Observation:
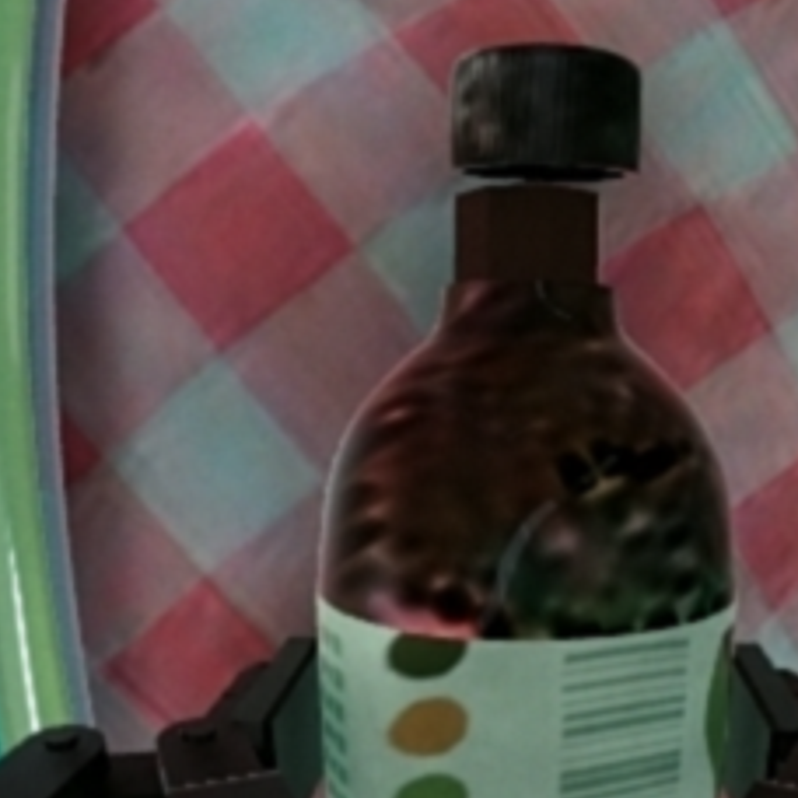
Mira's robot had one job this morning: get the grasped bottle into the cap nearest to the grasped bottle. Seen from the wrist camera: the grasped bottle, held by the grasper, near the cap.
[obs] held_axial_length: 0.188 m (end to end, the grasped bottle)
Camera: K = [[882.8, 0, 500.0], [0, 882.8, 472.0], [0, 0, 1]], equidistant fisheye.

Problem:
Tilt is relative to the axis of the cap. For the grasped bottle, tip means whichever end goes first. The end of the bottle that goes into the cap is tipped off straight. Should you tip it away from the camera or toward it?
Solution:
toward
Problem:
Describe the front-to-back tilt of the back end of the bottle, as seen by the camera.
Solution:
Leaning toward the camera
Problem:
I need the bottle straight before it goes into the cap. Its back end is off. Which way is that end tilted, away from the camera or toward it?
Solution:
Toward the camera.
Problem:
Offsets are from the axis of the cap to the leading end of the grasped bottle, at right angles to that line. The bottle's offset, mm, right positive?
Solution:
-2.2 mm
